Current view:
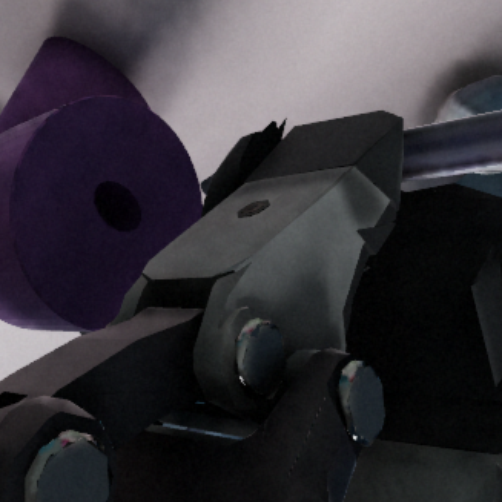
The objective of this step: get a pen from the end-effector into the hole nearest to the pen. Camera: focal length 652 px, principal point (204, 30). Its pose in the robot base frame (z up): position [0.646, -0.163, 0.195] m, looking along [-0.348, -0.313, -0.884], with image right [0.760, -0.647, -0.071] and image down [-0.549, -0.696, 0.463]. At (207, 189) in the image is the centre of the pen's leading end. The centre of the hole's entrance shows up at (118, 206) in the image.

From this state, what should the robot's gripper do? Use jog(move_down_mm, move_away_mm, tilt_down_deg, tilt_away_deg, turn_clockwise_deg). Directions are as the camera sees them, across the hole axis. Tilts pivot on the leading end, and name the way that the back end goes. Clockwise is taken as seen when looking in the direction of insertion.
jog(-0.2, -9.2, -1, -3, 0)
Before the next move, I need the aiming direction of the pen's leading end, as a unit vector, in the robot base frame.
[-0.91, 0.05, -0.40]
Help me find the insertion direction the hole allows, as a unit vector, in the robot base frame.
[-0.91, 0.00, -0.42]
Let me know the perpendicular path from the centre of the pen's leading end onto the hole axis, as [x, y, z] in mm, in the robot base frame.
[-2.7, 6.6, 5.8]
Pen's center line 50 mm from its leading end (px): (407, 154)
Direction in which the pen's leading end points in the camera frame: [-0.70, 0.28, 0.66]
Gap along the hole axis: 22 mm
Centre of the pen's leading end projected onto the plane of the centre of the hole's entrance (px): (148, 201)
